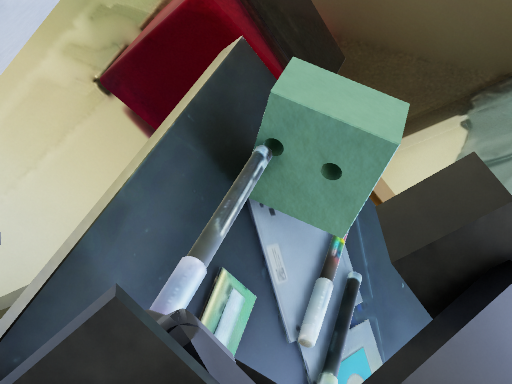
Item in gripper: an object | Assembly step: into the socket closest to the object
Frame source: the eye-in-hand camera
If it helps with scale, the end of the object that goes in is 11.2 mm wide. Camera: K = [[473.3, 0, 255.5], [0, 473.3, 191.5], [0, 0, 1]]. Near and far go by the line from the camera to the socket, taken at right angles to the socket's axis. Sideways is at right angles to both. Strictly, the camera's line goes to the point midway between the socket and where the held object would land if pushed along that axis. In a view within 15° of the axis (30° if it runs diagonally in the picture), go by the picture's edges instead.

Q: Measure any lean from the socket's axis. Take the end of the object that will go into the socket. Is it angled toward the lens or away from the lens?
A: Away from the lens
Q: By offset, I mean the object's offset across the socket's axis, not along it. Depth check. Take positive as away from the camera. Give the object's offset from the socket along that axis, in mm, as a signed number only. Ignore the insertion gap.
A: +4.5
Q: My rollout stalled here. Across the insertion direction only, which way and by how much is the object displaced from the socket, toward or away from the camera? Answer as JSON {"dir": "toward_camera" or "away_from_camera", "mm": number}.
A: {"dir": "away_from_camera", "mm": 4.5}
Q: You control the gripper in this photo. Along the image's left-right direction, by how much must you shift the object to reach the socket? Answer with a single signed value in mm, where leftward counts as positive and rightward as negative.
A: -3.4 mm
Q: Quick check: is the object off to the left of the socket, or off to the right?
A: It's off to the left.
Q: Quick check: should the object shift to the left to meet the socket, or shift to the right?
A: It should shift to the right.
